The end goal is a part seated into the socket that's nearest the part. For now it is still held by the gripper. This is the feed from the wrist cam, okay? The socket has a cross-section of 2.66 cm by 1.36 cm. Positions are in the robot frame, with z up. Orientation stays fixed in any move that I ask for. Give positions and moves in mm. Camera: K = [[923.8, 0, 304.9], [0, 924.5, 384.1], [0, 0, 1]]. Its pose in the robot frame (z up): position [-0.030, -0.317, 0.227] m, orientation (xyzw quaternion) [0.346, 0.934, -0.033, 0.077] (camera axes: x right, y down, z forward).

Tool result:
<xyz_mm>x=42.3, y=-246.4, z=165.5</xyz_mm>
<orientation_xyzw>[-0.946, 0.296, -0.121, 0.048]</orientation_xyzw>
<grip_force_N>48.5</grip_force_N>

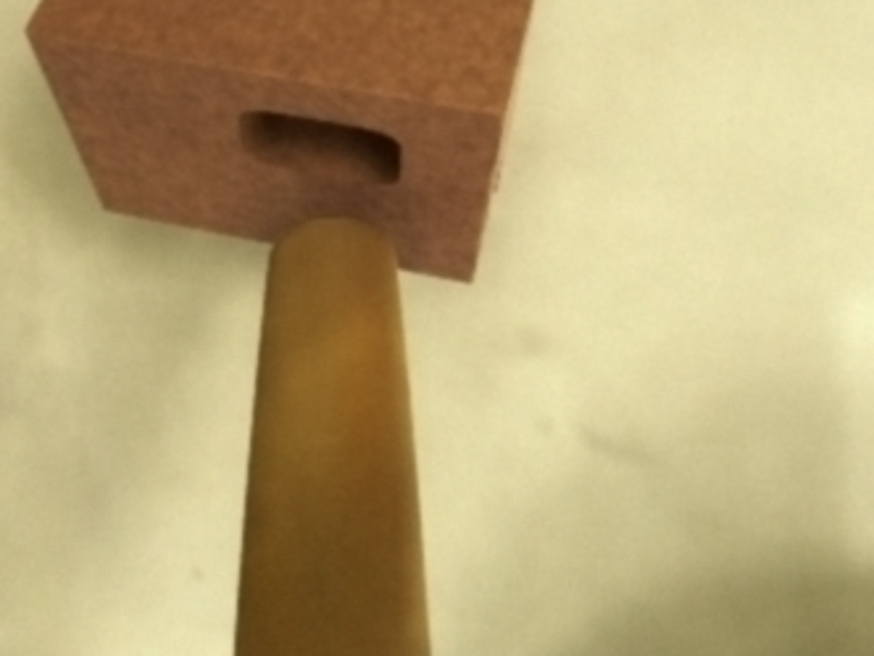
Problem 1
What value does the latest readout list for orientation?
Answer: [-0.946, 0.296, -0.121, 0.048]
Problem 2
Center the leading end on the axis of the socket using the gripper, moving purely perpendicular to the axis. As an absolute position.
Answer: x=40.2, y=-252.6, z=177.0
